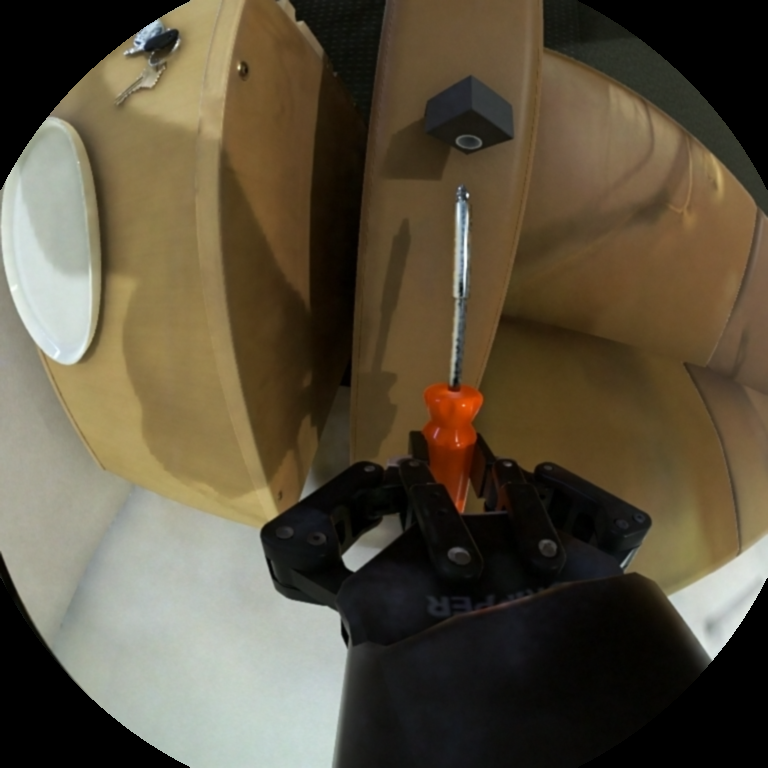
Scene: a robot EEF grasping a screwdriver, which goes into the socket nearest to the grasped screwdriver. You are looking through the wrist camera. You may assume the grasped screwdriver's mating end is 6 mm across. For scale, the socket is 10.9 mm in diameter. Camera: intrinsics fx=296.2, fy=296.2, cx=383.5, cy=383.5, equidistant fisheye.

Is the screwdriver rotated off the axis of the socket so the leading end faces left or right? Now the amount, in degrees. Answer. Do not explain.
left, 3.4°

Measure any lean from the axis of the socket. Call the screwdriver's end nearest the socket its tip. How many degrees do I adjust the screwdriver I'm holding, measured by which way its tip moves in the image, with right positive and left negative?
3.4°

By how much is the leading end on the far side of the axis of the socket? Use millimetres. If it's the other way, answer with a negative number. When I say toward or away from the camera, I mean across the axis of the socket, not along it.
3

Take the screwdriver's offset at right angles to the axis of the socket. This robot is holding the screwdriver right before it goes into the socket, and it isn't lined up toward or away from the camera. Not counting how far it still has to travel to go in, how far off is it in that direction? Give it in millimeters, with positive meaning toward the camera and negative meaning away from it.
-3 mm

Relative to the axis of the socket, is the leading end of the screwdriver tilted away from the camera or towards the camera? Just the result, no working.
towards
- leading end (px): [462, 184]
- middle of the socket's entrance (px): [468, 142]
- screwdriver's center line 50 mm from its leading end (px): [461, 282]
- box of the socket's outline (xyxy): [457, 136, 479, 147]
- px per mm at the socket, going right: 2.0
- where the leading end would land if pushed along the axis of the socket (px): [463, 144]
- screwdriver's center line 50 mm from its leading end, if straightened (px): [454, 280]
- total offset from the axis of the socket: 4 mm
